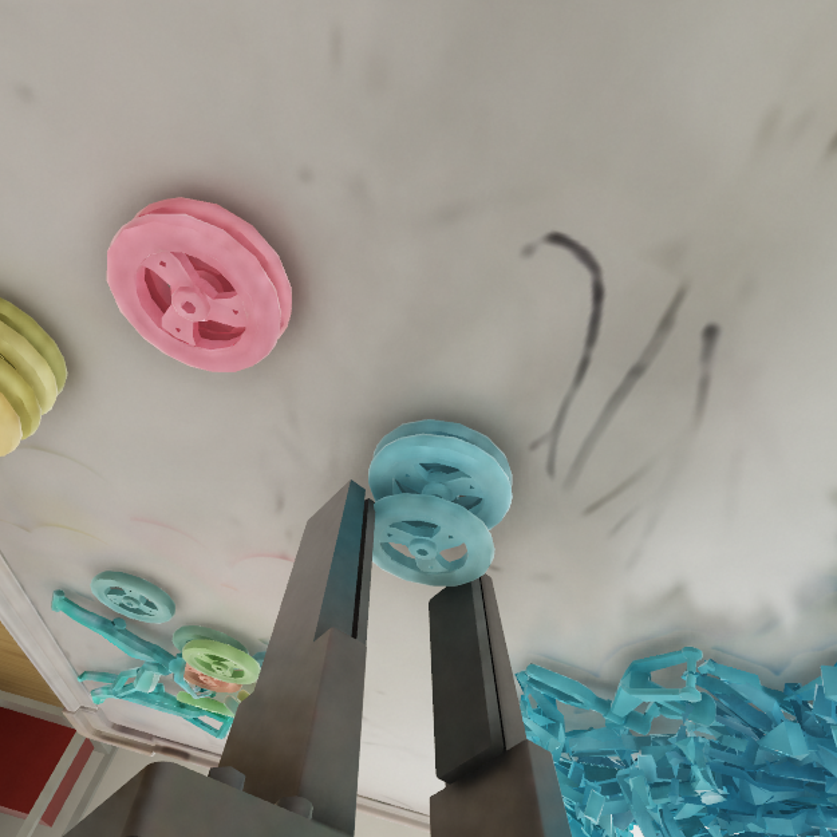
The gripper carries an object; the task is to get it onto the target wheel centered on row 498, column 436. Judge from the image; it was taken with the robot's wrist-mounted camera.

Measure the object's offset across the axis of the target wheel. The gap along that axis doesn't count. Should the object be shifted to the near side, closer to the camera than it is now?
Yes
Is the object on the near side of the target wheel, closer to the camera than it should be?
No
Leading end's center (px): [426, 533]
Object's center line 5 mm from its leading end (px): [422, 552]
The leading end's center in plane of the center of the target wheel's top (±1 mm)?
Yes
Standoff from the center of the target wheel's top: 0.07 cm
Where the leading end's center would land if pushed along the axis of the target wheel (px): [427, 531]
